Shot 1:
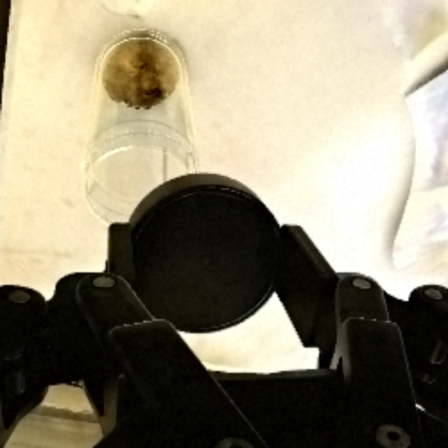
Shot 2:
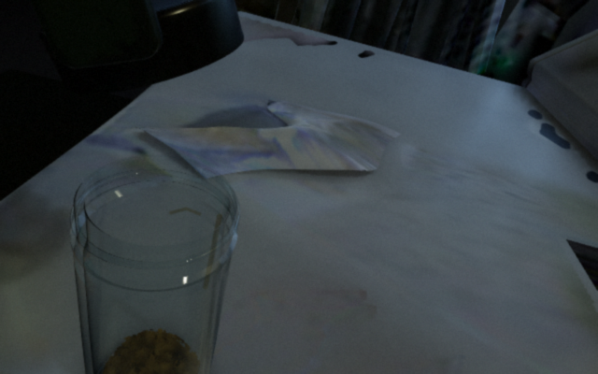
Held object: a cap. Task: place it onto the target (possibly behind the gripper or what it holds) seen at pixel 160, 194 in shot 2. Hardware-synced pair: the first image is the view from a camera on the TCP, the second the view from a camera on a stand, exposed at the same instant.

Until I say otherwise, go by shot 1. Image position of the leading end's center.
[199, 246]

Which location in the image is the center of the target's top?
[139, 192]

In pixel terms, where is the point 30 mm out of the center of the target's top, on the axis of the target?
[137, 250]

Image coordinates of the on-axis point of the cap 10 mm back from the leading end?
[204, 259]

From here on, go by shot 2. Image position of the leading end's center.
[157, 58]

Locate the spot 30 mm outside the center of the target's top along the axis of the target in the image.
[163, 99]

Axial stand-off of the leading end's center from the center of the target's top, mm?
32.4 mm

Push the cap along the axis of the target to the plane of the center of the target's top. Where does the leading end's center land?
[156, 154]

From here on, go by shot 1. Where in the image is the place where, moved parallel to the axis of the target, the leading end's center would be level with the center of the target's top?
[194, 184]

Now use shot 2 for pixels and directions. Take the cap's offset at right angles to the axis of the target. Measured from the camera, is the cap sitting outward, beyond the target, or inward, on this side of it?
Outward

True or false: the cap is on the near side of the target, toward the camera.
False

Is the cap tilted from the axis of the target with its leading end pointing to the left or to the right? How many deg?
21° right

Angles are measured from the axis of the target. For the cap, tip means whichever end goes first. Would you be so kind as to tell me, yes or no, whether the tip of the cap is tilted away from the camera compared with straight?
No

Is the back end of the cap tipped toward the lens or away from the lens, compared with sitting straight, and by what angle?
Away from the lens, 8°
